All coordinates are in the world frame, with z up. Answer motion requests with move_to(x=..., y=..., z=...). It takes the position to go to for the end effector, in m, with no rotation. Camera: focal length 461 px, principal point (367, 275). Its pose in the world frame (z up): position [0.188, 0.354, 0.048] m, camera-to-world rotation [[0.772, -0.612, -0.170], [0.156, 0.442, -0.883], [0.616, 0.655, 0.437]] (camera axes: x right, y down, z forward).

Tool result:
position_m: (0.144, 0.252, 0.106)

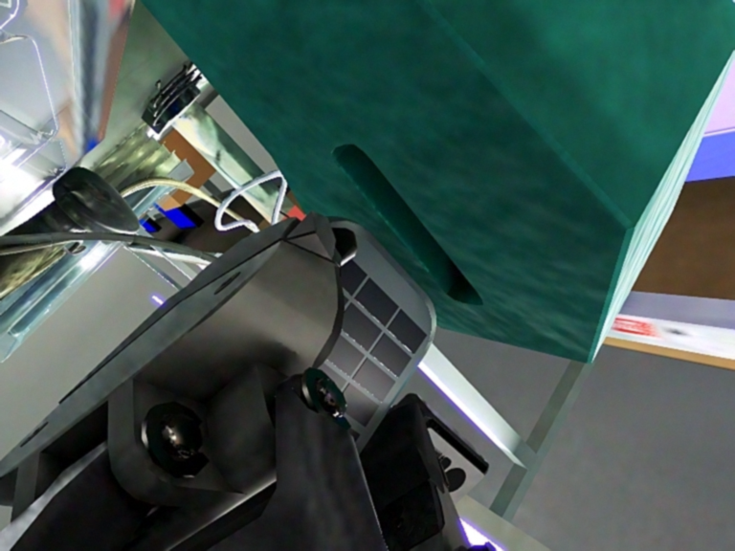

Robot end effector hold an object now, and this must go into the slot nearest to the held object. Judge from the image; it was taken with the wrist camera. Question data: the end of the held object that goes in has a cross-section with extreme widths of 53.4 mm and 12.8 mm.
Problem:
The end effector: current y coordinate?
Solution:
0.252
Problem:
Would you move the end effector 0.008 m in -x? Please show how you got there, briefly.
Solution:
Now at (0.144, 0.252, 0.106)
Move by (-0.008, 0.000, 0.000)
x: 0.144 - 0.008 = 0.136
y: 0.252 + 0.000 = 0.252
z: 0.106 + 0.000 = 0.106
Answer: move_to(x=0.136, y=0.252, z=0.106)
